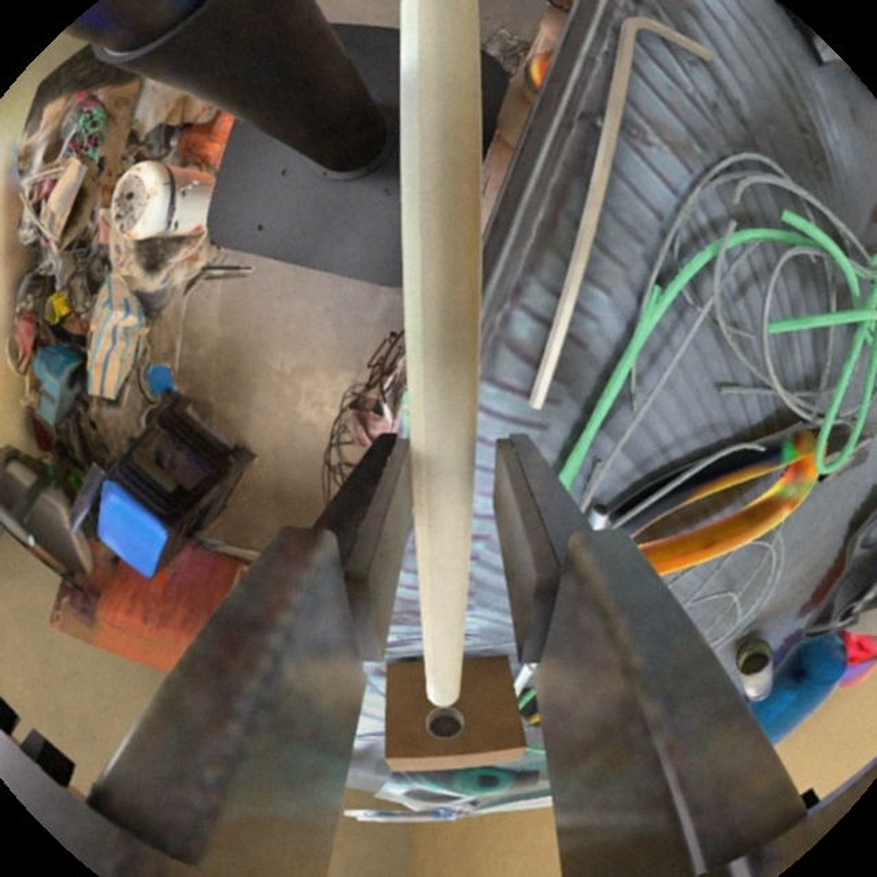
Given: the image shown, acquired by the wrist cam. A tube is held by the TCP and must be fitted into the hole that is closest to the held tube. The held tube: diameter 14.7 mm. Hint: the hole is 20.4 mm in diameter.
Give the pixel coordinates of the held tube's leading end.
[443, 693]
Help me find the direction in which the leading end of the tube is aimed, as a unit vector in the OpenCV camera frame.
[0.01, 0.88, 0.48]
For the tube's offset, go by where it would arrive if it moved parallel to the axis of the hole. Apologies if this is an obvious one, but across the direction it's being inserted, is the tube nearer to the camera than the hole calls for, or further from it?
nearer
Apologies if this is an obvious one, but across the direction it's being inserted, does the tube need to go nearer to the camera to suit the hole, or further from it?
further
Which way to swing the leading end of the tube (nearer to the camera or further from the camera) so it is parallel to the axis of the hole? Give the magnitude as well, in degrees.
Nearer, 2°
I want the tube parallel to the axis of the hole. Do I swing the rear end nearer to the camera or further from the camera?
Further
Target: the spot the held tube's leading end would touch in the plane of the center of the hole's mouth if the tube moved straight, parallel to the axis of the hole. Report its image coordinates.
[444, 731]
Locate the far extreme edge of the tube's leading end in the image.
[442, 679]
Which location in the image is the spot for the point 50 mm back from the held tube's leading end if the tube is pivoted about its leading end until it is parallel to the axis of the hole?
[441, 638]
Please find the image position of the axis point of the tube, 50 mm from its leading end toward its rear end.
[443, 641]
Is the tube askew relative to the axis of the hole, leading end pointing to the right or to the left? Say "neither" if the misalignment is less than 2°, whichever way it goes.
neither
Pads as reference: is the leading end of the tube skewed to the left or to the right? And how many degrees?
0°
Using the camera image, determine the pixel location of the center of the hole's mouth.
[444, 722]
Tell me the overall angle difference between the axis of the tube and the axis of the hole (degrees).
2°
